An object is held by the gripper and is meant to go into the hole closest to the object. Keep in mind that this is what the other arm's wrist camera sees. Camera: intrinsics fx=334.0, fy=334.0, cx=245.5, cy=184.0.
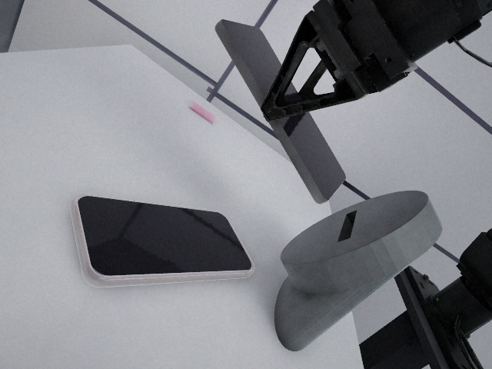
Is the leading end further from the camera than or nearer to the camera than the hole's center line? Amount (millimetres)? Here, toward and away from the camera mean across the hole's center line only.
Can't tell exactly from this view: probably between 12.0 mm nearer and 3.0 mm further. I'd look again from closer, or from another side.
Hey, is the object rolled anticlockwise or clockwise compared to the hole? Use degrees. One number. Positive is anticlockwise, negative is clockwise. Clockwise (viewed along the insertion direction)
-8.3
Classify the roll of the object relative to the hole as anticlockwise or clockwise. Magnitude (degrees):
8.3° clockwise
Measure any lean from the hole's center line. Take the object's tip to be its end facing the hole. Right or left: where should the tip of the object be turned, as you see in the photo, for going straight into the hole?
left
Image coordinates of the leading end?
[334, 191]
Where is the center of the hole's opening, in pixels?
[348, 224]
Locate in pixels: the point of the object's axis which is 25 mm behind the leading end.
[319, 166]
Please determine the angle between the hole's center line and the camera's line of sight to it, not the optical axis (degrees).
75.2
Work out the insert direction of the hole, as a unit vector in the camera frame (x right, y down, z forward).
[0.45, 0.89, 0.02]
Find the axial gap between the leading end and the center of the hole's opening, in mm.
32.3
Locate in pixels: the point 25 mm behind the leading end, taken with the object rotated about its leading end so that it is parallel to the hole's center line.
[321, 165]
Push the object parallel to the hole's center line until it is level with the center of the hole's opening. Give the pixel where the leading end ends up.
[350, 223]
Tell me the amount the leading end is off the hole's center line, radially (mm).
2.3
